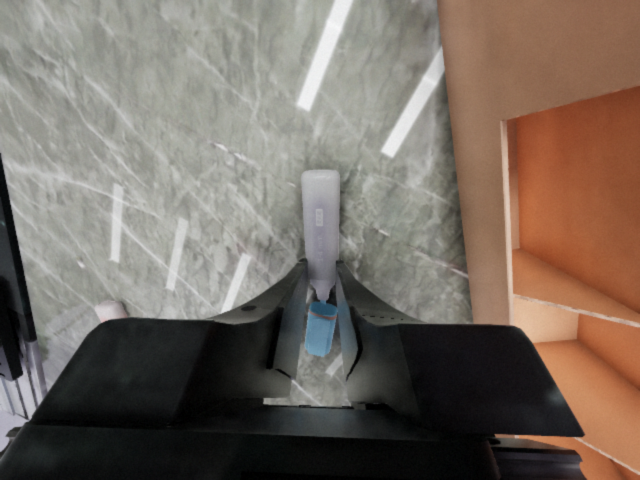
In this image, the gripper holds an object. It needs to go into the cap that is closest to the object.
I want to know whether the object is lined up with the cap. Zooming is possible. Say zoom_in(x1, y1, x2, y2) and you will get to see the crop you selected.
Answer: zoom_in(280, 250, 380, 350)
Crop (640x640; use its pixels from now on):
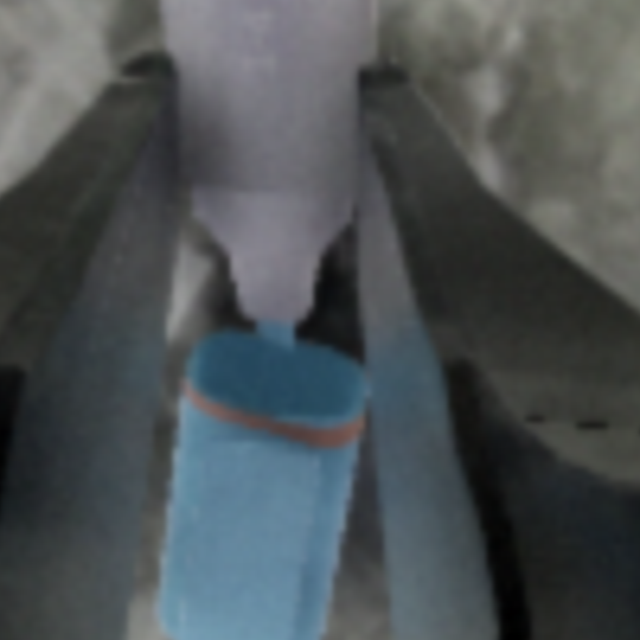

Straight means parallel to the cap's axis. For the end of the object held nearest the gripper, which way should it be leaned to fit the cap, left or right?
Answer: right

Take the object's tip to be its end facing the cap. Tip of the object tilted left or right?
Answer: Right

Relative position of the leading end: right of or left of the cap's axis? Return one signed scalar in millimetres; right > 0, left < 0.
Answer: 0.1
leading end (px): (283, 344)
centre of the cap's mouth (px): (278, 375)
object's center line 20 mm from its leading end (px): (281, 213)
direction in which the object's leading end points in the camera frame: [0.02, 0.91, 0.41]
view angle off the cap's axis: 49 deg
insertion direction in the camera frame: [-0.12, 0.92, 0.38]
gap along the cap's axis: 5.1 mm
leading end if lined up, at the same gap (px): (283, 343)
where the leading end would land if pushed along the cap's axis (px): (278, 376)
